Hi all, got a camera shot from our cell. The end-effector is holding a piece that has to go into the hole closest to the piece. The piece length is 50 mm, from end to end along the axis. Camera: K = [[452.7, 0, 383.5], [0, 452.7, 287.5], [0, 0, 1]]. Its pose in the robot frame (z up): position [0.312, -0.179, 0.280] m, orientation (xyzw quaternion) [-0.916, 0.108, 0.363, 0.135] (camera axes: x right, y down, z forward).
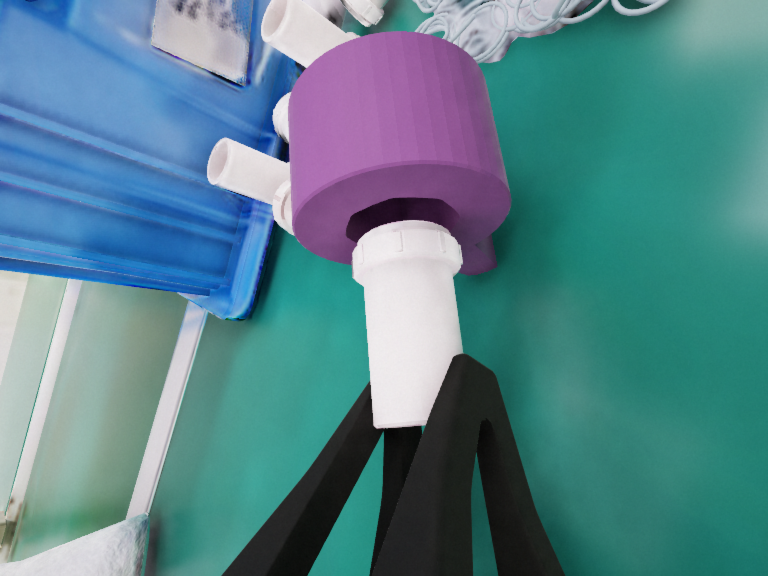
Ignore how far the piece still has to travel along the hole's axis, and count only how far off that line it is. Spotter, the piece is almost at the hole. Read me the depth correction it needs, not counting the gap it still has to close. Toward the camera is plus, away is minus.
+5.1 mm
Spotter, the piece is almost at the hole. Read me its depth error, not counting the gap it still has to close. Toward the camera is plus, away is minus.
-5.1 mm
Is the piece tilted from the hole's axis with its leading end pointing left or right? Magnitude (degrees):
right, 1°
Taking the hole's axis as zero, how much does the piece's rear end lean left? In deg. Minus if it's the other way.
+1
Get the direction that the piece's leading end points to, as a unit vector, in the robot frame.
[0.02, 1.00, 0.00]
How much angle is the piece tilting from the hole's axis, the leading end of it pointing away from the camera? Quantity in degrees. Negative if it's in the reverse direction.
-1
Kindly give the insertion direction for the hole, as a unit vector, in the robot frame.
[0.00, 1.00, 0.00]
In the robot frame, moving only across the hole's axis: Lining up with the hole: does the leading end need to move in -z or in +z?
+z
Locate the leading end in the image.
[403, 240]
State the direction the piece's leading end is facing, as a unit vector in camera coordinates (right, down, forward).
[-0.08, -0.95, 0.31]
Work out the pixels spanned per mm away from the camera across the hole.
1.6
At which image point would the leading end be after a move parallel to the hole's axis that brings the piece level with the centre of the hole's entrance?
[403, 234]
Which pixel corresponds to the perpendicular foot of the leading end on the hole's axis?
[402, 232]
